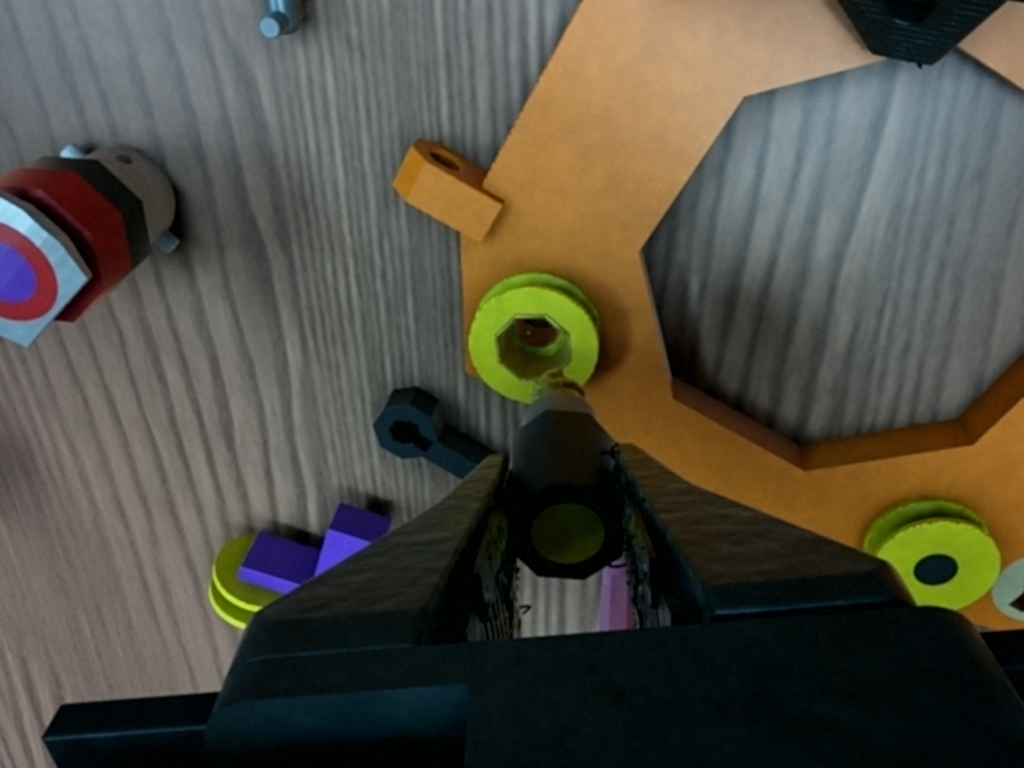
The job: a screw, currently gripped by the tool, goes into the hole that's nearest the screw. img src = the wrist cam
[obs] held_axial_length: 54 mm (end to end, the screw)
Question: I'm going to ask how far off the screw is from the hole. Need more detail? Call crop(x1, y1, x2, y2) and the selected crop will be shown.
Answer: crop(360, 200, 680, 520)
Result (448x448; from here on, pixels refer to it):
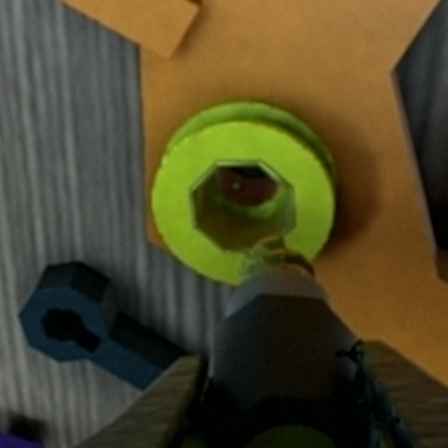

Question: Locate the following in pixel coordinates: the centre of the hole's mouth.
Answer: (242, 208)

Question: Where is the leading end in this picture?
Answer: (276, 266)

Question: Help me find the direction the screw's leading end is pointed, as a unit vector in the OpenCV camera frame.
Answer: [0.01, -0.46, 0.89]

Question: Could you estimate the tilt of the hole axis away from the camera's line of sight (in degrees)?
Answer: 28 deg

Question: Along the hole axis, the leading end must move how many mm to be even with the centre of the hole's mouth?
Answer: 28.4 mm

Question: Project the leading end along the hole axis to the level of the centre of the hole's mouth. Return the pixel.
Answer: (289, 188)

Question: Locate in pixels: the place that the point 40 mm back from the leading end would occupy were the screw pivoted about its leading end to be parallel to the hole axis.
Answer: (252, 415)

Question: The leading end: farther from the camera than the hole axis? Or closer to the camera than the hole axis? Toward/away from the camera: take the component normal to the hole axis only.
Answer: Closer

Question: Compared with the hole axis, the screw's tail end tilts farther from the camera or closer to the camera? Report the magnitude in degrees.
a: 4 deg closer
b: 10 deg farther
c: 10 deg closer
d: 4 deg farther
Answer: a

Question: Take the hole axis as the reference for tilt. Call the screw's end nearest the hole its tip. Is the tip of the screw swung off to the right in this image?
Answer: No.
